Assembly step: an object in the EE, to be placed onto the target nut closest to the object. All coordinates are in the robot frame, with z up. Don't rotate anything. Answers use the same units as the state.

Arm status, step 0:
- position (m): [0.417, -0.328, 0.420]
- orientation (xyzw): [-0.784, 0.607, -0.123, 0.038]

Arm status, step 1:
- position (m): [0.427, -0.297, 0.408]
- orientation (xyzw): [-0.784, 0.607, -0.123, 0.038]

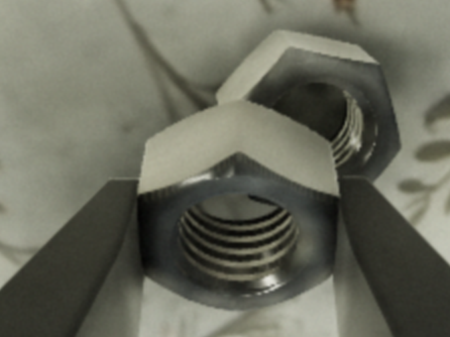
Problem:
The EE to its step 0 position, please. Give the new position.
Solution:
[0.417, -0.328, 0.420]
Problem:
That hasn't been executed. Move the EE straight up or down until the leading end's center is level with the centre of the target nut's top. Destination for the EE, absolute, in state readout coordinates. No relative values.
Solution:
[0.427, -0.297, 0.404]
